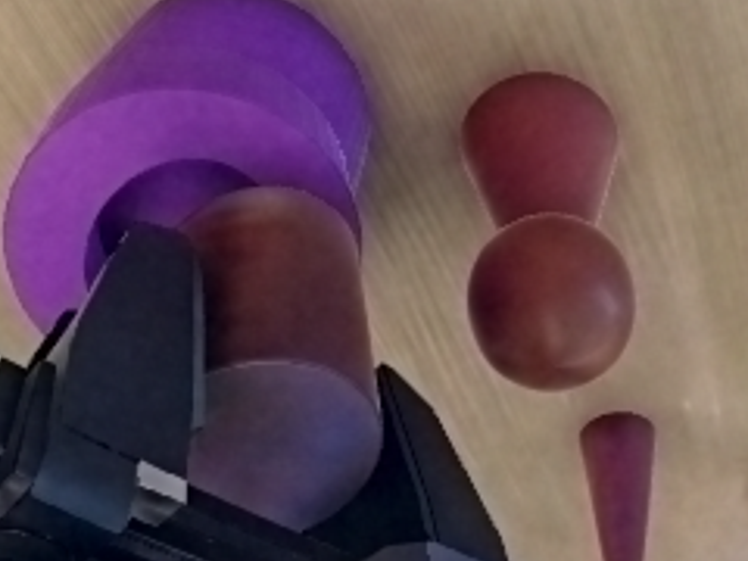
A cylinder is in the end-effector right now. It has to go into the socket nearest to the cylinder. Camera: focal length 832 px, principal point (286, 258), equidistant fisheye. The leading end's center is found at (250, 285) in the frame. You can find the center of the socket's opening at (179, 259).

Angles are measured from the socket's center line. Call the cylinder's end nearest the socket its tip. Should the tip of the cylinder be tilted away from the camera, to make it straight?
Yes
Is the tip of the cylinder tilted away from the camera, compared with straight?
No
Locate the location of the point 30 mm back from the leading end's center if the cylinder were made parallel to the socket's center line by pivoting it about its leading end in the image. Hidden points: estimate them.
(251, 400)
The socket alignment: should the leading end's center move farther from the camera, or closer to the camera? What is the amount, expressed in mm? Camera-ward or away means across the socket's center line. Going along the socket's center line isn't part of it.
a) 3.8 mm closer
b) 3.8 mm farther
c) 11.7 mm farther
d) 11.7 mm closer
b
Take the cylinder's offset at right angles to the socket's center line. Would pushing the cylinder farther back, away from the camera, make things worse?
No
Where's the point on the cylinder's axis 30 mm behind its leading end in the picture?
(248, 415)
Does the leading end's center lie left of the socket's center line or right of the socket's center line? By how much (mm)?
right, 12.9 mm
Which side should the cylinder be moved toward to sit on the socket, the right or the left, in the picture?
left
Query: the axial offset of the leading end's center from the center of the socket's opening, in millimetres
13.1 mm
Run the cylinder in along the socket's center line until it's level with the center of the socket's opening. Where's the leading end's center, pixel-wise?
(250, 247)
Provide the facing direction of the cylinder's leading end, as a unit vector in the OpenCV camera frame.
[-0.02, -0.60, 0.80]
